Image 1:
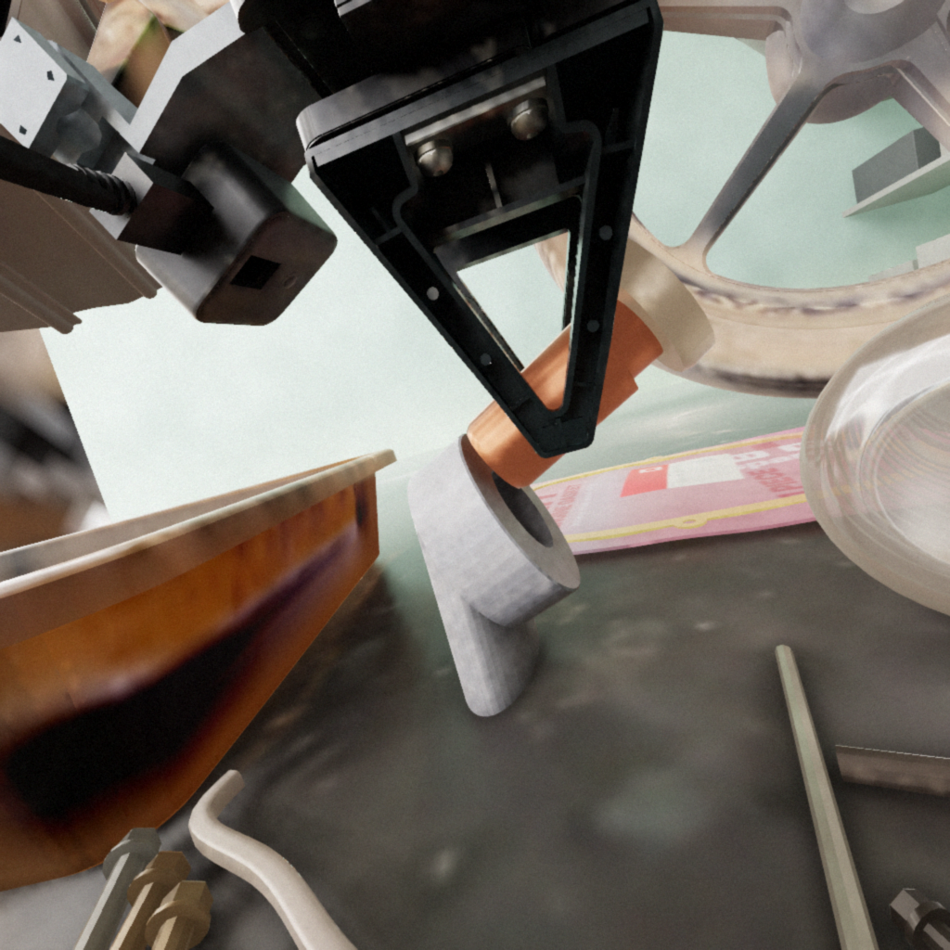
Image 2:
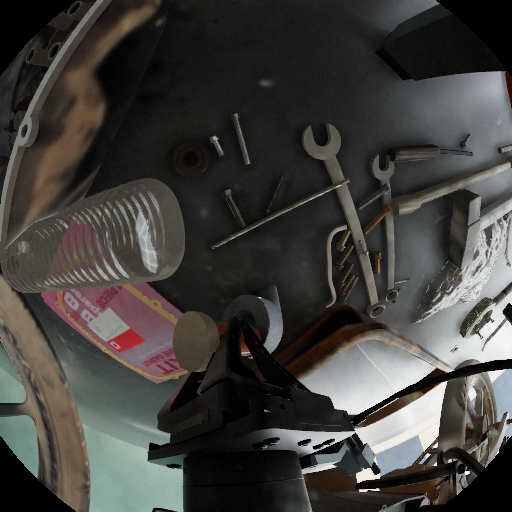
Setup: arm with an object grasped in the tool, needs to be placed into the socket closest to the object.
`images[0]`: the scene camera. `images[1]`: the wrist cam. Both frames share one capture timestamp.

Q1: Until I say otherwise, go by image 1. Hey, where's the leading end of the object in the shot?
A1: [494, 458]

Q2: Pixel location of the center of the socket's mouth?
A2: [522, 506]

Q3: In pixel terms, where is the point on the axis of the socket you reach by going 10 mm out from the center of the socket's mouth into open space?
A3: [548, 487]

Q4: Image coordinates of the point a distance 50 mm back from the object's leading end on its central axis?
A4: [627, 334]

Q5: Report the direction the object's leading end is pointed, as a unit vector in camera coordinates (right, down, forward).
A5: [-0.70, 0.65, 0.28]

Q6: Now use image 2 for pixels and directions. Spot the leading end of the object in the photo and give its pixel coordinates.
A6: [249, 340]

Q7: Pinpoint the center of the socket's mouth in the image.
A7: [242, 325]

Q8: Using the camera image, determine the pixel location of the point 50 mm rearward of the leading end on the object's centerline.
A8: [202, 339]

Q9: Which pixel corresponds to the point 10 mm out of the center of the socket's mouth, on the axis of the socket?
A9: [234, 324]

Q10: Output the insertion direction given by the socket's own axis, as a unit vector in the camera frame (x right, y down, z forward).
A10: [0.62, 0.35, 0.70]

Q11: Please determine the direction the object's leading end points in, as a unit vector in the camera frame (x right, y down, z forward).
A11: [0.59, 0.30, 0.75]

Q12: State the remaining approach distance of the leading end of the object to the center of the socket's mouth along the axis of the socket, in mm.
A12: 3.7 mm

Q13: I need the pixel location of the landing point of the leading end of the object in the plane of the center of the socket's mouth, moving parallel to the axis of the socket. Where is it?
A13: [252, 340]

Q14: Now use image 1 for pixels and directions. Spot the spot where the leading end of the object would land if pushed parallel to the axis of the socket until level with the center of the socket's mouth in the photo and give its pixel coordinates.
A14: [485, 465]

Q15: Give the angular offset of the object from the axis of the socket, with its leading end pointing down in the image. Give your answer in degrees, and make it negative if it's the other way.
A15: 4.4

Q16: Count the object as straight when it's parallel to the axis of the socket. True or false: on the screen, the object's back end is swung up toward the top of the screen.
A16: True

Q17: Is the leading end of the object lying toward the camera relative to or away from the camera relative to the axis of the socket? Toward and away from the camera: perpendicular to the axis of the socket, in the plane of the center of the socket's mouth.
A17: toward

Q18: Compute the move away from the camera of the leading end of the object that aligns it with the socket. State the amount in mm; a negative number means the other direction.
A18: 5.9

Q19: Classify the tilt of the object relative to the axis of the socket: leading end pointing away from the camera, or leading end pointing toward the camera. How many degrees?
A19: away, 0.6°
